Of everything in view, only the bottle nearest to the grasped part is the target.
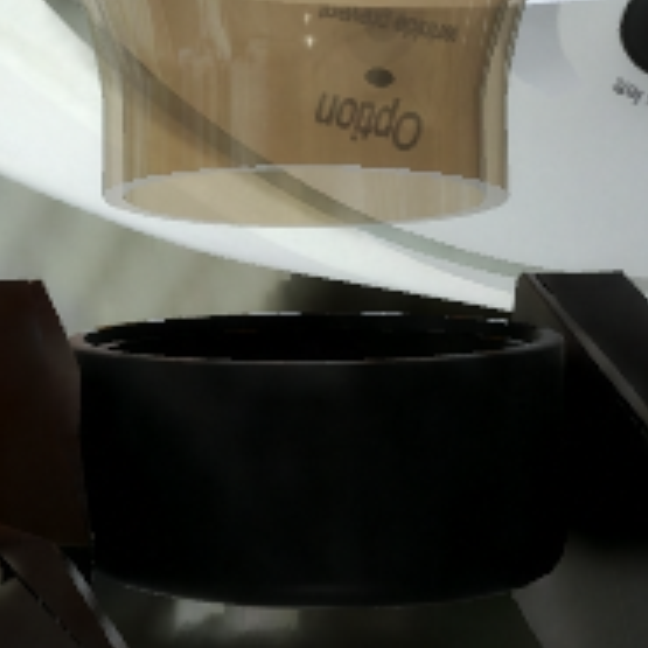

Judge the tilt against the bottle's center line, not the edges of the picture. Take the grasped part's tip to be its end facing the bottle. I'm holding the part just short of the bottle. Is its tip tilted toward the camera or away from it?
Toward the camera.
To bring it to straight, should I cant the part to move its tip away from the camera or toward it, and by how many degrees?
Tip away from the camera, 12°
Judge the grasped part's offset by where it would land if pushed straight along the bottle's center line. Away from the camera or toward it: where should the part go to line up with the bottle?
Away from it
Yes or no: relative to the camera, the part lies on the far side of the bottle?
No
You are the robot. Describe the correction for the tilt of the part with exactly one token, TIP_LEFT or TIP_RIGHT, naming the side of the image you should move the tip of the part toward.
TIP_RIGHT
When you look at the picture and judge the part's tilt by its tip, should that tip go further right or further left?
The tip should go further right.
